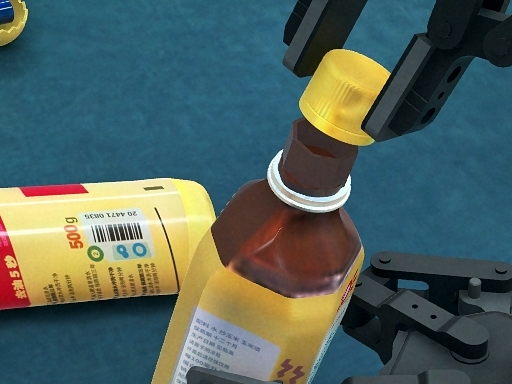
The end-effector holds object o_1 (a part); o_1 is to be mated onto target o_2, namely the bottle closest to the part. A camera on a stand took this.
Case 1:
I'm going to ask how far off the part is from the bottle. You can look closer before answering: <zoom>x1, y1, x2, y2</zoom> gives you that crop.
<zoom>250, 20, 420, 190</zoom>
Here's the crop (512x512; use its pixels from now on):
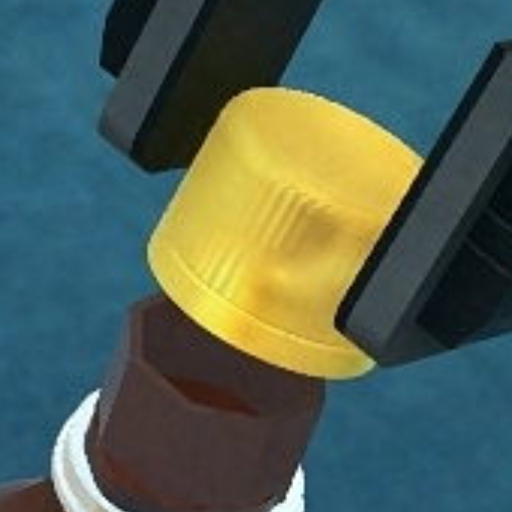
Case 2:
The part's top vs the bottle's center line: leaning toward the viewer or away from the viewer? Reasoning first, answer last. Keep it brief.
If it were straight, the part would be seen about 53° from end-on
It's seen about 67° from end-on
Its top leans 67 - 53 = 14° away from the viewer, so its leading end points toward the viewer
=> Away
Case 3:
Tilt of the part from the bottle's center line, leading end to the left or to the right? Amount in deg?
7° left
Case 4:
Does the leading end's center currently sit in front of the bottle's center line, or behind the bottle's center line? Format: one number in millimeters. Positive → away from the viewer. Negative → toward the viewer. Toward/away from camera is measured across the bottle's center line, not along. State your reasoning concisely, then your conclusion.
Leading end at (258, 298), bottle at (229, 351)
Gap along the axis ≈ 6.7 mm
Pushed straight on, it lands at (241, 342)
Its miss has a component of 12.9 px away from the viewer
Scale that way ≈ 5.53 px/mm
Offset = 12.9 / 5.53 = 2.3 mm
=> 2.3
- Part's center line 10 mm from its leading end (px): (299, 225)
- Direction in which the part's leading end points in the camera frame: [-0.42, 0.77, 0.48]
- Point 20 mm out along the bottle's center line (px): (282, 216)
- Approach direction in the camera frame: [-0.24, 0.70, 0.67]
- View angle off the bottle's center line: 52°
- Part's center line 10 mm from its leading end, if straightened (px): (285, 230)
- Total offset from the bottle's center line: 2.5 mm
